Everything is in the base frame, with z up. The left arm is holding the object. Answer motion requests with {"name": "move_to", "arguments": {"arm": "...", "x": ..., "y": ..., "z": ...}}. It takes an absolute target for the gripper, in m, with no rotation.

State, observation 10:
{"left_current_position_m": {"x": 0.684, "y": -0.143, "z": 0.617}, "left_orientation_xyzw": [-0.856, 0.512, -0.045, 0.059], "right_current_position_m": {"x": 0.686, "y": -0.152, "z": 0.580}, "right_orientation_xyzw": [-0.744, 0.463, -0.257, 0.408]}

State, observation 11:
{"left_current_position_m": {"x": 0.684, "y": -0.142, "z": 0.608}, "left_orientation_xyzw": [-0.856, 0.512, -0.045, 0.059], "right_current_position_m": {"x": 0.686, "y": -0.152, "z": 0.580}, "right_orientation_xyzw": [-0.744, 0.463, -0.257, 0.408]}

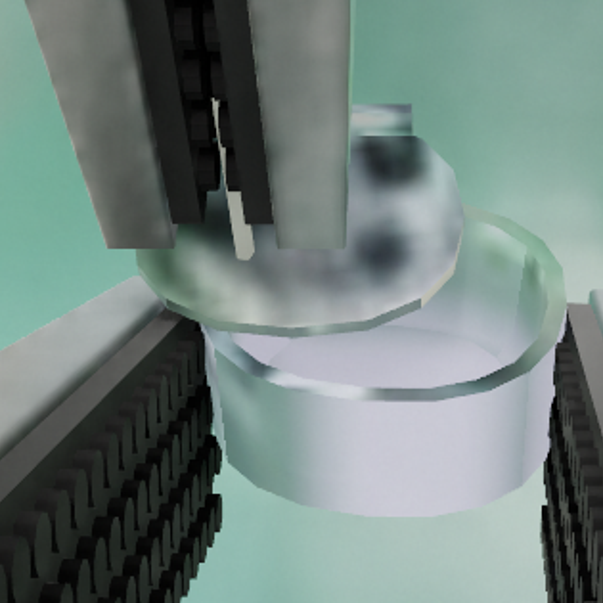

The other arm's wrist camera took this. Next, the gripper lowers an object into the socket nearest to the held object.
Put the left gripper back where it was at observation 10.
{"name": "move_to", "arguments": {"arm": "left", "x": 0.684, "y": -0.143, "z": 0.617}}
